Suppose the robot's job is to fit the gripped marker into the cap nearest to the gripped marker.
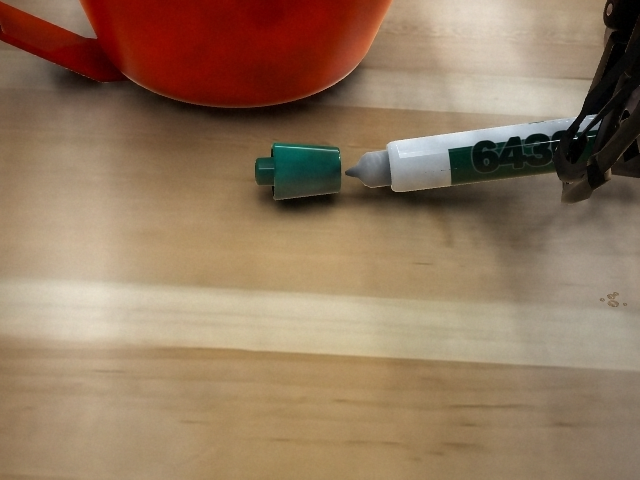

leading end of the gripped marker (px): (345,173)
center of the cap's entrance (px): (338,169)
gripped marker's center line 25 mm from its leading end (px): (418,163)
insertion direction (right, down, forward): [-0.99, 0.03, -0.09]
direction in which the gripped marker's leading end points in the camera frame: [-0.99, 0.13, 0.01]
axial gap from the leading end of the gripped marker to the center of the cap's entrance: 2 mm
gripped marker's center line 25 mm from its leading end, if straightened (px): (418,171)
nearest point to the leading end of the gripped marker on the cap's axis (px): (345,169)
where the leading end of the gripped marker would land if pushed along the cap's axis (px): (338,173)

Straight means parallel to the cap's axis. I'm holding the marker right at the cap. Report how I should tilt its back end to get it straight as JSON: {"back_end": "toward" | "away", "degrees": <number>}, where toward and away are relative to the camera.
{"back_end": "away", "degrees": 5.7}

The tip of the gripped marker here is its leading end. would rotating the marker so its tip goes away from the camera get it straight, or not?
no

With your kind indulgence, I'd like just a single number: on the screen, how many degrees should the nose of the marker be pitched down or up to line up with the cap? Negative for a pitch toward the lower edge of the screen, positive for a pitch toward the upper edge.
+5.7°

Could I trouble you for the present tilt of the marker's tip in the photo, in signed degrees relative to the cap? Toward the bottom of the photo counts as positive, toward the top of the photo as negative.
+5.7°

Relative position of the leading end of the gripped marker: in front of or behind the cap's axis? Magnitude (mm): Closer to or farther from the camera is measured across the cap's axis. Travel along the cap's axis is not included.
Can't tell exactly from this view: probably between 6 mm in front and 7 mm behind. A closer look or another angle would help.
